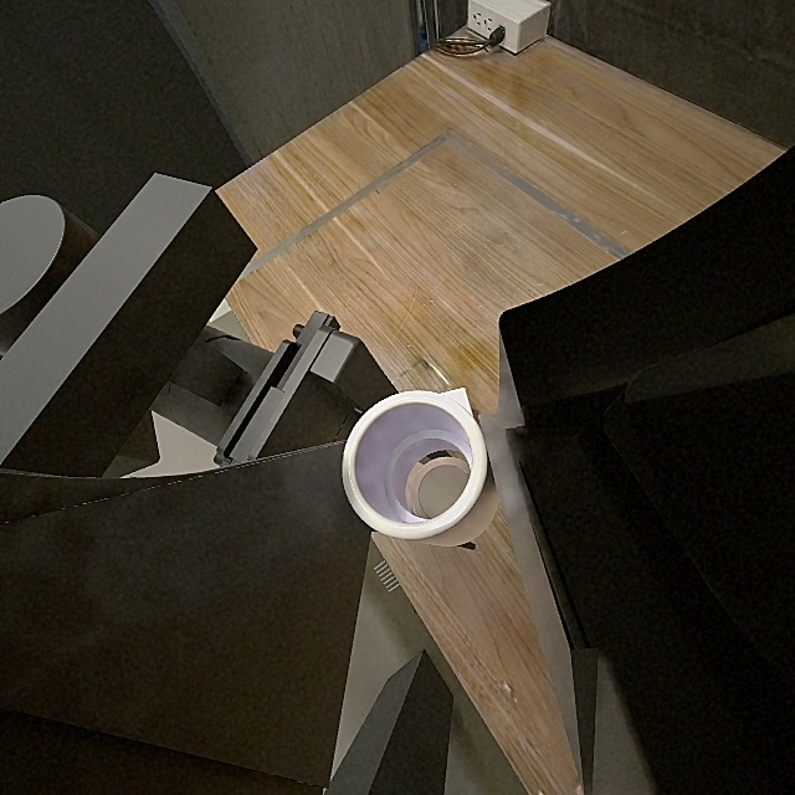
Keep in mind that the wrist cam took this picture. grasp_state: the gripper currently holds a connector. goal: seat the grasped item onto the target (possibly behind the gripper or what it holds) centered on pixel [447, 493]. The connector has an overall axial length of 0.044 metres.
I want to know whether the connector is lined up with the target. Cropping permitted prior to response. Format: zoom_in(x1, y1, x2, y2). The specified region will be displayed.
zoom_in(360, 400, 550, 590)
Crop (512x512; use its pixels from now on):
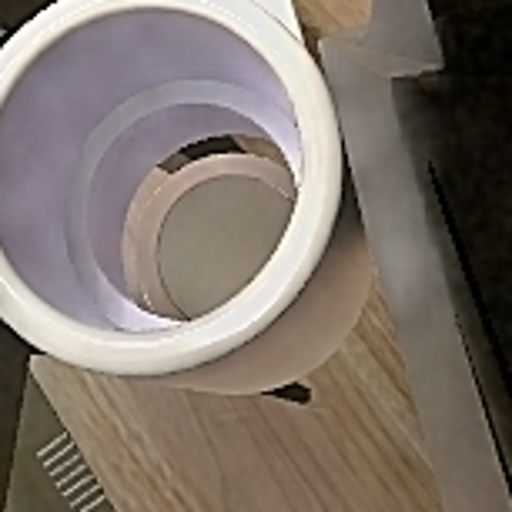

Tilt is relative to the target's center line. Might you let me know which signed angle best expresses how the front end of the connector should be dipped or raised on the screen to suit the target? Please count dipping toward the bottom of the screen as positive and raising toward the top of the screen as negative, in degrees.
-4°

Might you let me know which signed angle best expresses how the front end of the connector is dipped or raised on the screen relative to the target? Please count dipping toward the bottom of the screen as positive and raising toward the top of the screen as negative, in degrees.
+4°

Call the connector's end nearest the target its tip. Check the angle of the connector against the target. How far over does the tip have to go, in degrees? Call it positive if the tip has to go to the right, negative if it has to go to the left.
-7°
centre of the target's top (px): (234, 253)
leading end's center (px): (231, 245)
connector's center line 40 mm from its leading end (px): (145, 167)
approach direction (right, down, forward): [0.18, 0.34, 0.92]

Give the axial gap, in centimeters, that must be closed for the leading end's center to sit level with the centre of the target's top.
Hard to tell from nearly end-on: about 0.3 to 1.8 cm. A look from the side would settle it.
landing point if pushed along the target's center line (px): (236, 254)
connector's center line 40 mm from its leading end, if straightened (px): (202, 195)
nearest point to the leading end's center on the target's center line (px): (229, 244)
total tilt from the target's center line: 8°
